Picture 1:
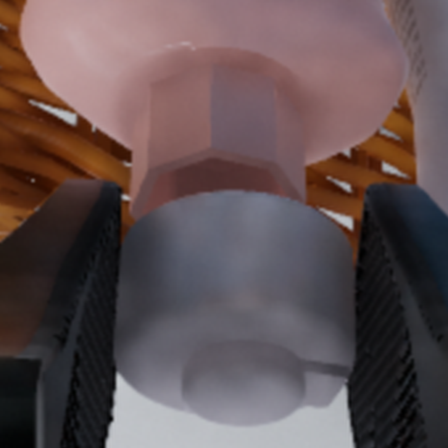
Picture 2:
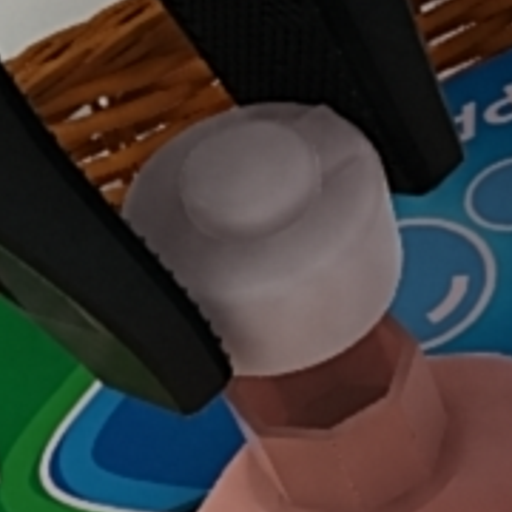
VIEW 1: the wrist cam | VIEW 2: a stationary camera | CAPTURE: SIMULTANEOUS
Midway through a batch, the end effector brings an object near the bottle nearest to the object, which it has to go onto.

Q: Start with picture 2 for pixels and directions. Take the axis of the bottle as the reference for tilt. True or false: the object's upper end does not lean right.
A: false
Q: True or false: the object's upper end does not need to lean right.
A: true
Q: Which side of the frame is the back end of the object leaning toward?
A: Right
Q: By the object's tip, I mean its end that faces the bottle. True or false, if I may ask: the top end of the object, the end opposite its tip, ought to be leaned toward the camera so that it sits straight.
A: False
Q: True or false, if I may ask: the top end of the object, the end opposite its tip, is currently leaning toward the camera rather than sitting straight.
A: True
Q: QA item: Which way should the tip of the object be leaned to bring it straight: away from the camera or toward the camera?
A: The tip should be leaned 8° toward the camera.
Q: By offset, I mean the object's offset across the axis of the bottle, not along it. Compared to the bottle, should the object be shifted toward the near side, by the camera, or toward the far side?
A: Toward the near side, 4.9 mm.
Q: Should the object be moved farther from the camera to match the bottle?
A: No
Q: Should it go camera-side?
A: Yes.
